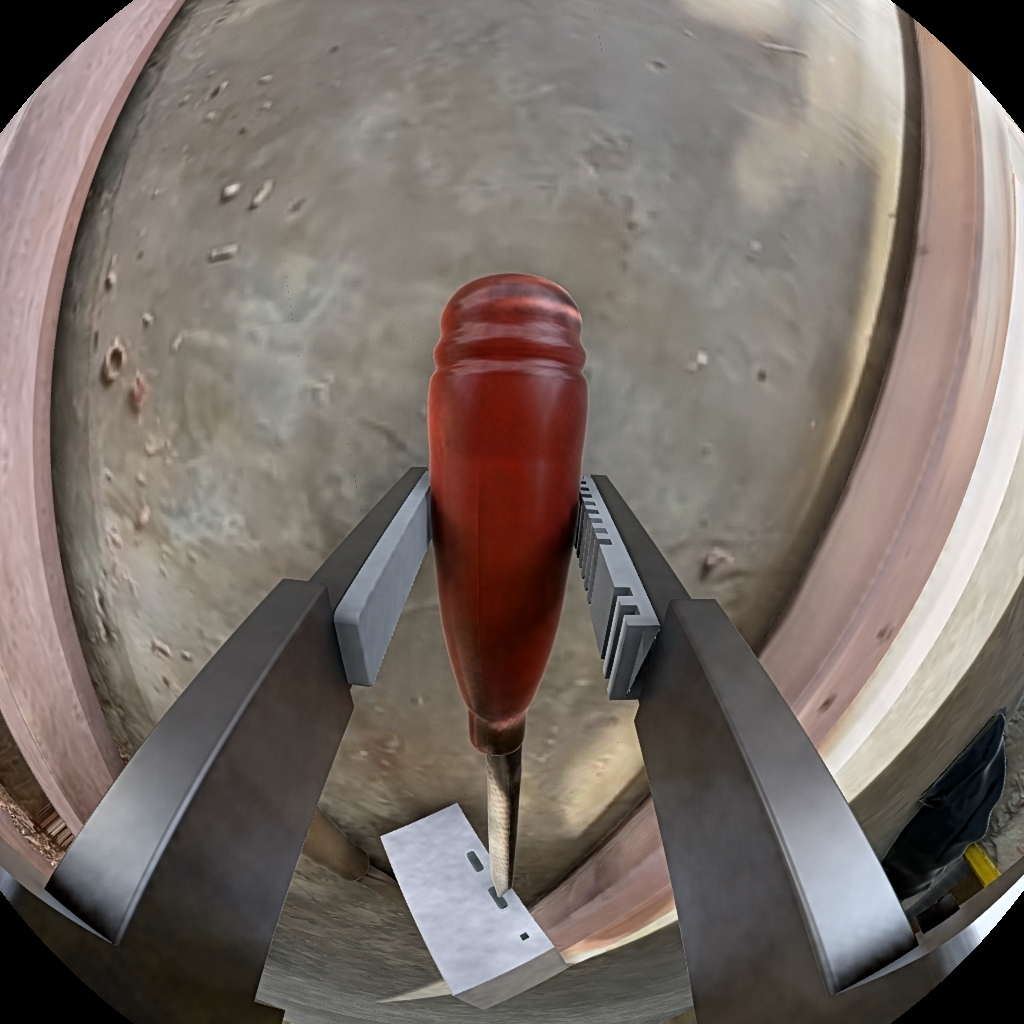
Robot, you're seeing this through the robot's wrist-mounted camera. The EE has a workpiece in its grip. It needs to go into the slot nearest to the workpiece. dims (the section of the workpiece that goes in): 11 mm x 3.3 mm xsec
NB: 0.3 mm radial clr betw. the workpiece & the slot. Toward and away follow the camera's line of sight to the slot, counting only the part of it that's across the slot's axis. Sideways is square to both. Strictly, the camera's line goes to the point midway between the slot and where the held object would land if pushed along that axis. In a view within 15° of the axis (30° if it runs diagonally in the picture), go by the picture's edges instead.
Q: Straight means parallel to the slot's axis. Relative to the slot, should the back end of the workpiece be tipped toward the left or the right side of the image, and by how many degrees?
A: Toward the left side, 15.4 degrees
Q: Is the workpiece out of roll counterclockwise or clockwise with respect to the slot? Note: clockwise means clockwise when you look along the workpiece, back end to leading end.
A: counterclockwise
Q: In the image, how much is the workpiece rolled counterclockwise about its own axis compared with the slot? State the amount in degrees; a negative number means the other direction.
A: 12.0
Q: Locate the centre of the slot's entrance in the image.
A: [497, 897]
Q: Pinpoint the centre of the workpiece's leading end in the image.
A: [500, 895]
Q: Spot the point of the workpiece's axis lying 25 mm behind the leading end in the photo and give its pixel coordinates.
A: [501, 864]
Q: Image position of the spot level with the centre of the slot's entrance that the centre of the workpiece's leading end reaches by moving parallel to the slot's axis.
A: [501, 897]
